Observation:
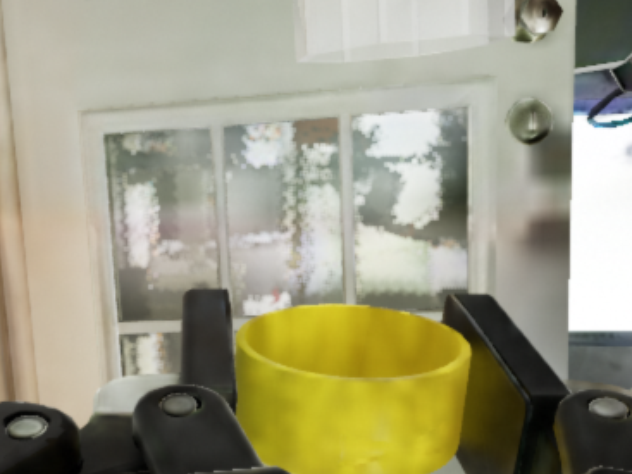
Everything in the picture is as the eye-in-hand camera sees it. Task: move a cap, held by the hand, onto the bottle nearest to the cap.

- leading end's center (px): [351, 338]
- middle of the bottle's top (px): [401, 50]
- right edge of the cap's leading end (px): [472, 346]
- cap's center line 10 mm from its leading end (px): [346, 400]
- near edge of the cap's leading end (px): [347, 381]
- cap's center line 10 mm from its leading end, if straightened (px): [353, 404]
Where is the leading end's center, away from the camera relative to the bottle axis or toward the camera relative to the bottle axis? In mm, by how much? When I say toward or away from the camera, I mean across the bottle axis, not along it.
Unclear from this view: probably between 4 mm toward and 8 mm away. I'd look again from closer, or from another side.
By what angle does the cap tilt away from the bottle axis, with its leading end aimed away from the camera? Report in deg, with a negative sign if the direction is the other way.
-8.7
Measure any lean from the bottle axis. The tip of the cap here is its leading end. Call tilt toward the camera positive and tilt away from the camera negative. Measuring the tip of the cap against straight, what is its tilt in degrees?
+8.7°
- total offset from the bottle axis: 8 mm
